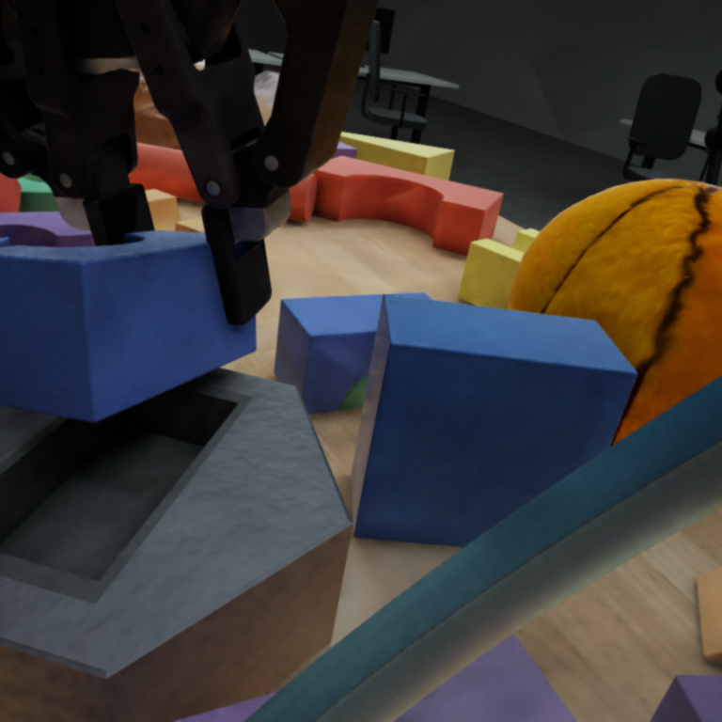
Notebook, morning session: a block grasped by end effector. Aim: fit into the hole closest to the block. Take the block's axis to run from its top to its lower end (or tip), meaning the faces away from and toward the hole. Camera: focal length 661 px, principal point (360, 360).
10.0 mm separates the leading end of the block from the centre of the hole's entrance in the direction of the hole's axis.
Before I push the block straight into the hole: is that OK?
No. Swing the block's top 3° right and 14° closer to the camera, pivoting on its lower end. Roll it 9° counterclockwise, as seen from its top. Shift the block 7 mm left and 26 mm closer to the camera. Then slide it straight in.
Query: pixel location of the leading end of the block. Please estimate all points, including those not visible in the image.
(136, 373)
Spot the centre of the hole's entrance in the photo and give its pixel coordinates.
(112, 456)
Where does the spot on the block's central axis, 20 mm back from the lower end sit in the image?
(131, 305)
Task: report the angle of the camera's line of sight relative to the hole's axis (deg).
53
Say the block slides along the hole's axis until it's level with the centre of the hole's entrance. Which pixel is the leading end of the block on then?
(136, 402)
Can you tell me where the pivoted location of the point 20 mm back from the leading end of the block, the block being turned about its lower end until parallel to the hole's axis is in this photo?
(135, 310)
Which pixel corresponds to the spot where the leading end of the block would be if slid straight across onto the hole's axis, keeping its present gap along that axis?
(111, 424)
